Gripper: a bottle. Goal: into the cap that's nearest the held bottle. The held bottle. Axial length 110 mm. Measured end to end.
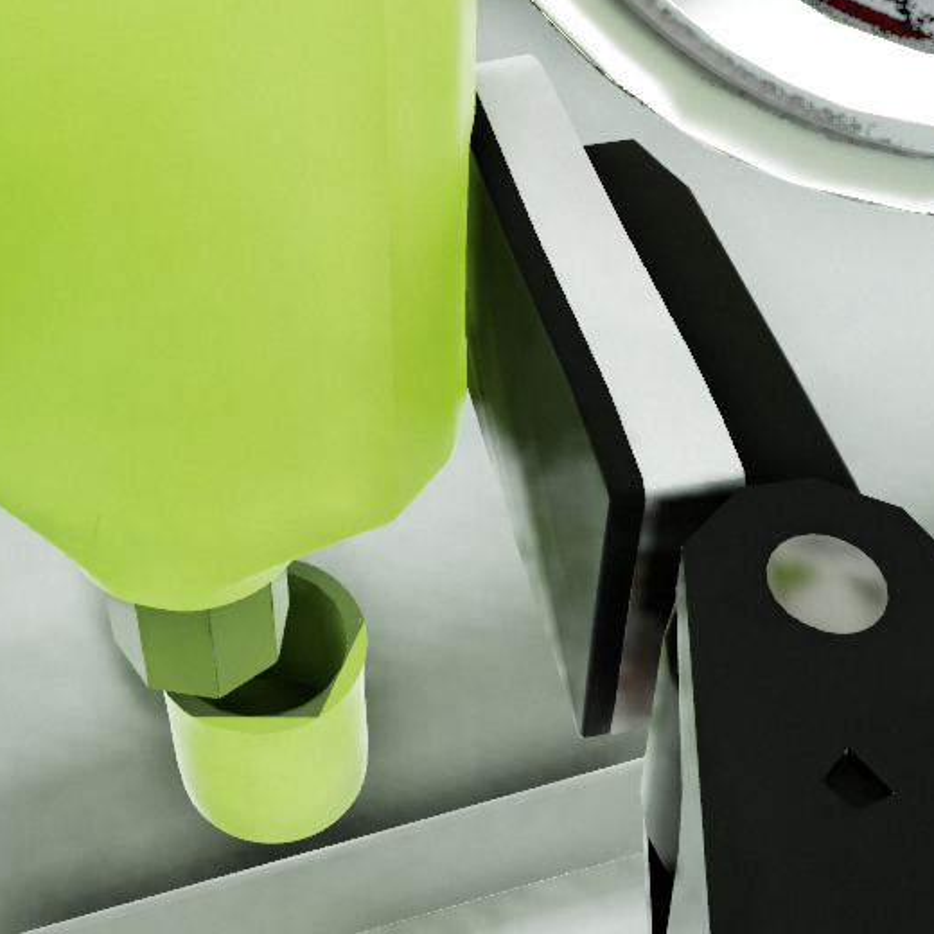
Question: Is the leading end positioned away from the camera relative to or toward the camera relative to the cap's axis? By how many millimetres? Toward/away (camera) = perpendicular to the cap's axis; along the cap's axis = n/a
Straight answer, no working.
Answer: Toward, 8.5 mm
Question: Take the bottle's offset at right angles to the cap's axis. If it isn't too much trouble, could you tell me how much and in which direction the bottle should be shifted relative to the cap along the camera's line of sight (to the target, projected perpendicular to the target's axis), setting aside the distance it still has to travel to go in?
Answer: 8.5 mm away from the camera
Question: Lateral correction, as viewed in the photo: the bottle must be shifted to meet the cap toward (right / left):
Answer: Right
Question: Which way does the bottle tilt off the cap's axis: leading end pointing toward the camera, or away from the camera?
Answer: Away
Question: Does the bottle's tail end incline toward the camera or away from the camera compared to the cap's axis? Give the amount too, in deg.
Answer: Toward, 4 degrees
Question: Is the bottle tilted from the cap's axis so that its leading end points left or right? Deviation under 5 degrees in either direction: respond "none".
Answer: none
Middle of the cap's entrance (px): [258, 639]
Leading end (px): [201, 619]
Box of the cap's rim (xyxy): [170, 570, 347, 716]
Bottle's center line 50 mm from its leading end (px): [140, 132]
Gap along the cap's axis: 13.4 mm
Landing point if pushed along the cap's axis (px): [217, 727]
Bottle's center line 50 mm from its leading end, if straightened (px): [125, 105]
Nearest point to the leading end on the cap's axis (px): [245, 534]
